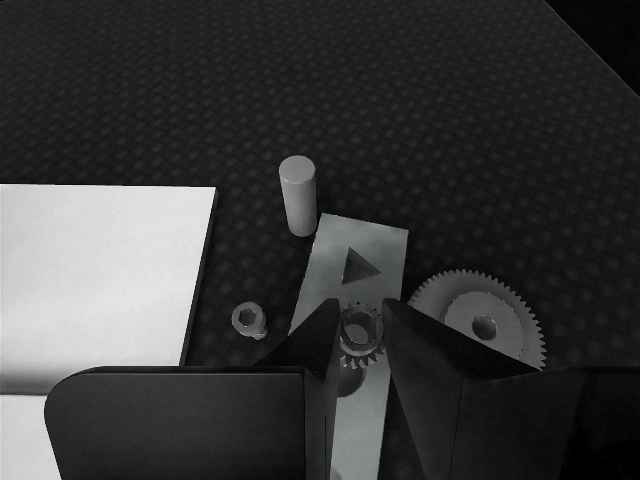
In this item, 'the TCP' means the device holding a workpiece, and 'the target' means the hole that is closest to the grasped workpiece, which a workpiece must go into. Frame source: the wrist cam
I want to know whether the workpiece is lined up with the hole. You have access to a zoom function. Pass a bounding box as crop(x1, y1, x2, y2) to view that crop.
crop(270, 260, 460, 450)
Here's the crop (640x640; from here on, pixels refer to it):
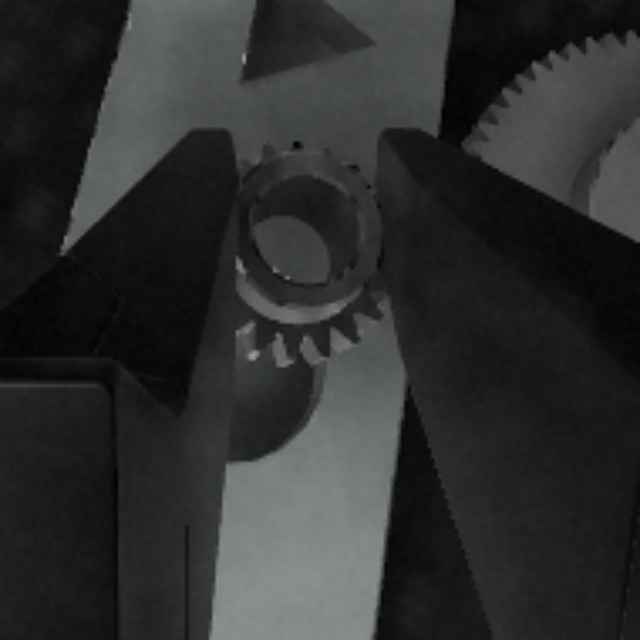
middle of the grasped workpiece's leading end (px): (284, 261)
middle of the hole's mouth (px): (228, 354)
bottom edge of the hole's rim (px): (231, 463)
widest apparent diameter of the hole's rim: 209 px
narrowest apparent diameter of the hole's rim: 194 px
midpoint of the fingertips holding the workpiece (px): (288, 180)
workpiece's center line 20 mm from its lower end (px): (306, 228)
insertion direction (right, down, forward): [0.00, 0.46, 0.89]
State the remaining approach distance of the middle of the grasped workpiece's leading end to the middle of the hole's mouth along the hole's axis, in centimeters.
Unclear when looking along the axis: probably 0.10 to 1.60 cm. A look from the side would help.
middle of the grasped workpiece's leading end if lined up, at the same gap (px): (234, 341)
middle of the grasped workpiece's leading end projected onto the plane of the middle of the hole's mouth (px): (274, 281)
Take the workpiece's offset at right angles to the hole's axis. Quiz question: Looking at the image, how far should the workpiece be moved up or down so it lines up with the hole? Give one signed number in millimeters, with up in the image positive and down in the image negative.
-8.6 mm
